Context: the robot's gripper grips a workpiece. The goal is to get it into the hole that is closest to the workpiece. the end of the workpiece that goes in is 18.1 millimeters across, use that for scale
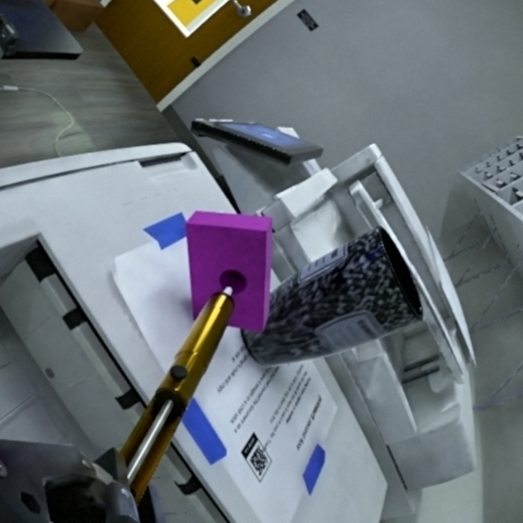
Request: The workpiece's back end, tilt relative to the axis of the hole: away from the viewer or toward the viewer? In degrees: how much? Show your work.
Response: Leading end at (228,290)
50 mm back along its center line: (210,326)
If it were straight, that would be at (207,331)
The difference has a component of 6.0 px toward the viewer
At about 1.15 px/mm, that's 6.0 / 1.15 = 5.2 mm
Its back end leans asin(5.2 / 50) = 6° that way, so its leading end points away from the viewer
=> Toward, 6°
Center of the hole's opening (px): (232,282)
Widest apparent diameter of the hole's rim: 28 px
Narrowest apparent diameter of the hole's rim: 23 px
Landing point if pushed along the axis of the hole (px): (232,282)
